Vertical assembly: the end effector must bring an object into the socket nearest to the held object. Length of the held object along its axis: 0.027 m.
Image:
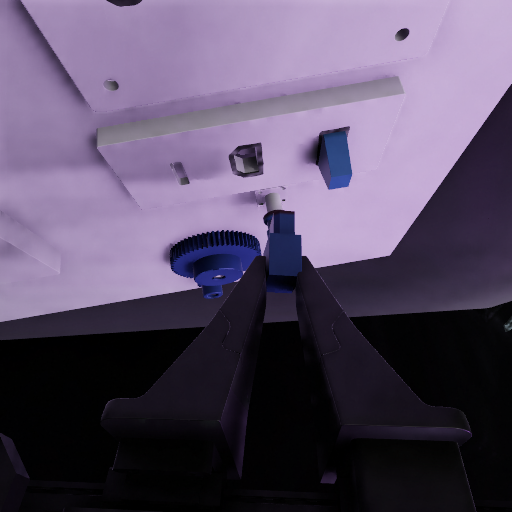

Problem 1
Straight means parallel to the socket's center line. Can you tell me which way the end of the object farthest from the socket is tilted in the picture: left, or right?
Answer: Left

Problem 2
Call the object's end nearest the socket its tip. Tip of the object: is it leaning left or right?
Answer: Right.

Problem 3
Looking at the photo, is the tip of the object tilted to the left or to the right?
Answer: To the right.

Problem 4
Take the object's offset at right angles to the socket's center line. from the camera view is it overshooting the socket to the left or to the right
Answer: to the right

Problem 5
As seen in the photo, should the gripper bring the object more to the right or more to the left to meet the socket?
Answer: It should bring it more to the left.

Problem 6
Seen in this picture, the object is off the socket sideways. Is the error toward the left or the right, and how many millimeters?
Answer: Toward the right, 9.5 mm
